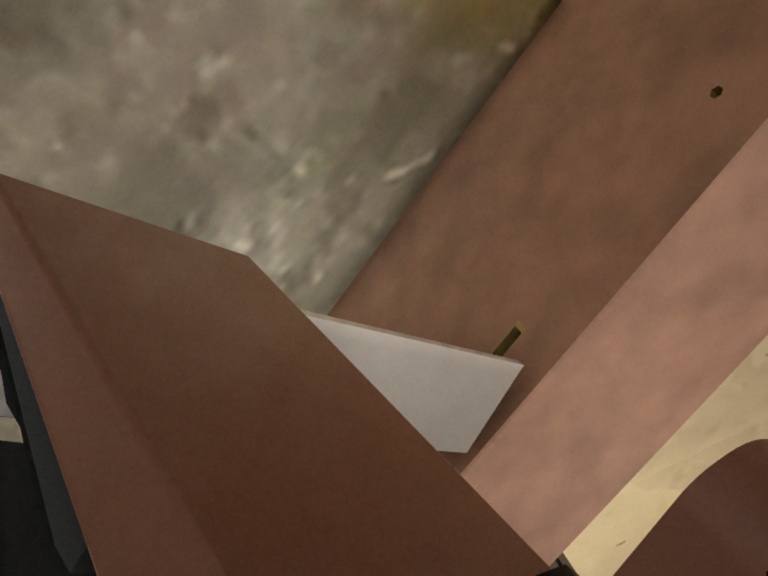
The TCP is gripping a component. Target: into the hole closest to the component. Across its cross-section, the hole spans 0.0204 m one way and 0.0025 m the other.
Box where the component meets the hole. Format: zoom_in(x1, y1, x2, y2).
zoom_in(300, 126, 750, 576)
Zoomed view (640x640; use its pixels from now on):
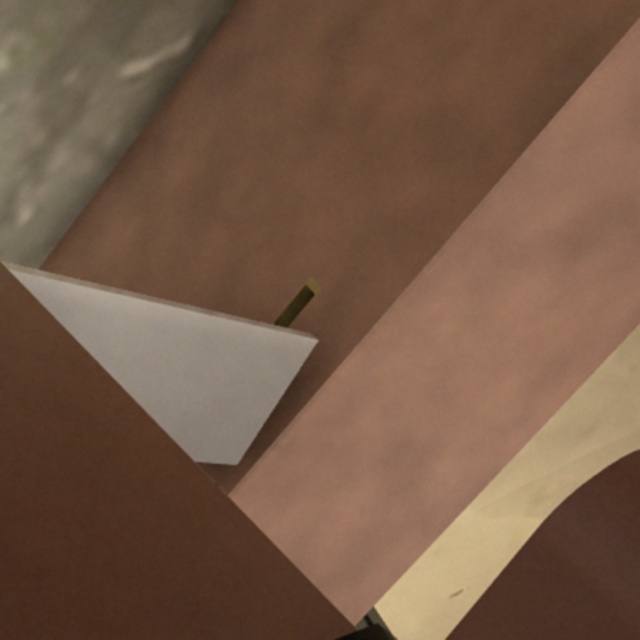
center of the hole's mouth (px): [262, 347]
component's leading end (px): [275, 400]
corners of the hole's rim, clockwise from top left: [306, 283], [315, 294], [218, 410], [211, 398]
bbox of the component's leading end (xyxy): [231, 334, 320, 464]
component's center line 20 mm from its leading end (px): [171, 381]
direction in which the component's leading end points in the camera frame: [0.65, 0.21, 0.73]
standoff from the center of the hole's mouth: 7 mm
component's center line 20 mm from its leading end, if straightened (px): [153, 348]
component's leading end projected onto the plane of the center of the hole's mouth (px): [313, 417]
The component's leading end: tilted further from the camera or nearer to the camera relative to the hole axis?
further
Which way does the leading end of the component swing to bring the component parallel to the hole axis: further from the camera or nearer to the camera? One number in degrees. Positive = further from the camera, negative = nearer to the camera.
-12
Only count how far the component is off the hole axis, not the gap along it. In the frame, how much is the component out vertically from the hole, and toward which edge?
5 mm, toward the bottom edge
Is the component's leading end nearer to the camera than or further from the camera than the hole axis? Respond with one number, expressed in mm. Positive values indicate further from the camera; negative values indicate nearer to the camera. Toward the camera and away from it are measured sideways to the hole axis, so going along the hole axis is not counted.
-13
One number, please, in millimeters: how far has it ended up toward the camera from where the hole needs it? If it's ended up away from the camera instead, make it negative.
+13 mm
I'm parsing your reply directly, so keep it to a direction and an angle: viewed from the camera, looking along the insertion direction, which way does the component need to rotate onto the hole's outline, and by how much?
clockwise 6°
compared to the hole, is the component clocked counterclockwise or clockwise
counterclockwise
